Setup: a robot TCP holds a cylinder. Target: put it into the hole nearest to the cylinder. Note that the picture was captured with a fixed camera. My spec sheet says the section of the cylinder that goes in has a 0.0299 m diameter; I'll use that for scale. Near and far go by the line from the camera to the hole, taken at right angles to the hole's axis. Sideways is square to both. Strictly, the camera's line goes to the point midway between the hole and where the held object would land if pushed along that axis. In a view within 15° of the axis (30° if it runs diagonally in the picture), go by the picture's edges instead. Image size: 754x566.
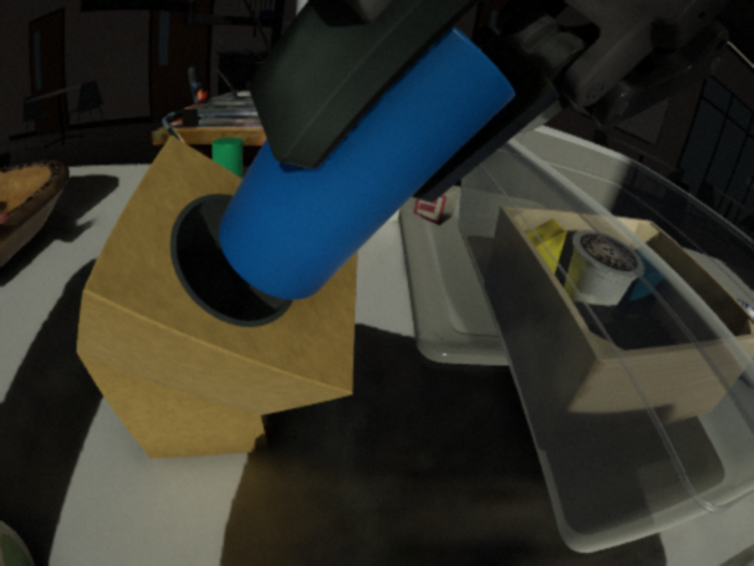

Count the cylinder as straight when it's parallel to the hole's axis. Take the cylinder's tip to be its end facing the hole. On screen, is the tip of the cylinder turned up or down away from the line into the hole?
down
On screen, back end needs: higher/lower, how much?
Lower, 10°
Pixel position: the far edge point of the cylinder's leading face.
(301, 224)
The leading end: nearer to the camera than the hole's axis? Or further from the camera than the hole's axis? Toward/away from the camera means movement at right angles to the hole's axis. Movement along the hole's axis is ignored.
further
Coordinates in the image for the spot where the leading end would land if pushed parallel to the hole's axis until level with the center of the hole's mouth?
(266, 255)
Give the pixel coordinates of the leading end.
(274, 248)
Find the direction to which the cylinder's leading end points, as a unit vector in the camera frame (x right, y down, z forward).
[-0.63, 0.55, 0.55]
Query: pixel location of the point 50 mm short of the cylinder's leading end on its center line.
(416, 77)
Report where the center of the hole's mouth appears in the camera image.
(239, 255)
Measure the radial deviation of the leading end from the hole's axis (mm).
8 mm
